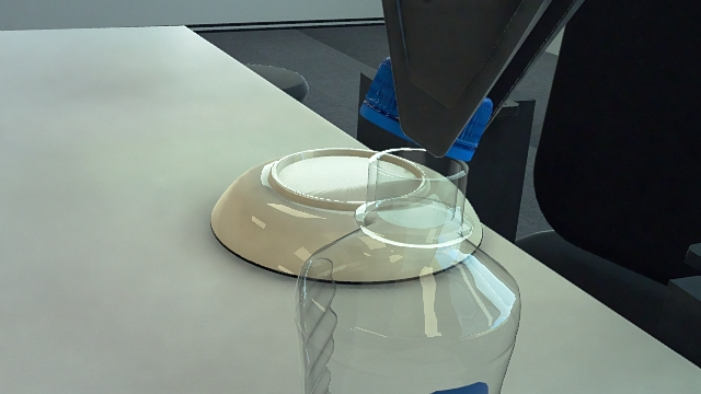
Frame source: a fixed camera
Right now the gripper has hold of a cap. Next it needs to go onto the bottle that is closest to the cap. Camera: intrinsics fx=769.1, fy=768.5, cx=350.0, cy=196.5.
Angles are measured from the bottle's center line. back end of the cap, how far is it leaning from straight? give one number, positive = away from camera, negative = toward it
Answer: +11°

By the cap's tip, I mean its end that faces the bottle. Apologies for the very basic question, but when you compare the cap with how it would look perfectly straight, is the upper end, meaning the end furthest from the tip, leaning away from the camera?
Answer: Yes

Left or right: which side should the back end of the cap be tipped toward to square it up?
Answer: Left

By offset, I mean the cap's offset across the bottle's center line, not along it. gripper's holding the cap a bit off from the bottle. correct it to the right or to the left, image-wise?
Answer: to the right
